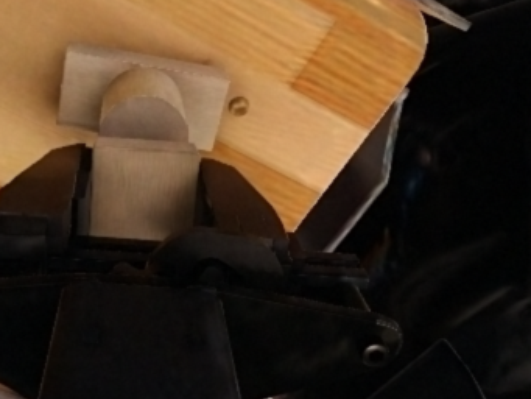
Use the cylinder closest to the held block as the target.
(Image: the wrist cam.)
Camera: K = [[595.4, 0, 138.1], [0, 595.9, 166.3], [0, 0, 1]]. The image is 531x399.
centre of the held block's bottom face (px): (142, 189)
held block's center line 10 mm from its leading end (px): (142, 197)
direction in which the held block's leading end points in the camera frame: [-0.01, -0.21, 0.98]
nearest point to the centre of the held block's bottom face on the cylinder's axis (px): (144, 162)
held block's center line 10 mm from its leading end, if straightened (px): (142, 205)
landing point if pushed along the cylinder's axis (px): (141, 163)
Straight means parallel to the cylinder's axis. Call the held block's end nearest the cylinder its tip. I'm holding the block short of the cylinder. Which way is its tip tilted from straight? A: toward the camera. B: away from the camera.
B
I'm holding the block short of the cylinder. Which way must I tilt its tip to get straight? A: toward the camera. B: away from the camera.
A
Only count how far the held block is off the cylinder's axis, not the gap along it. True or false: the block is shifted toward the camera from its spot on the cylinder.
False
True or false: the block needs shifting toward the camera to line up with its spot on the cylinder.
True
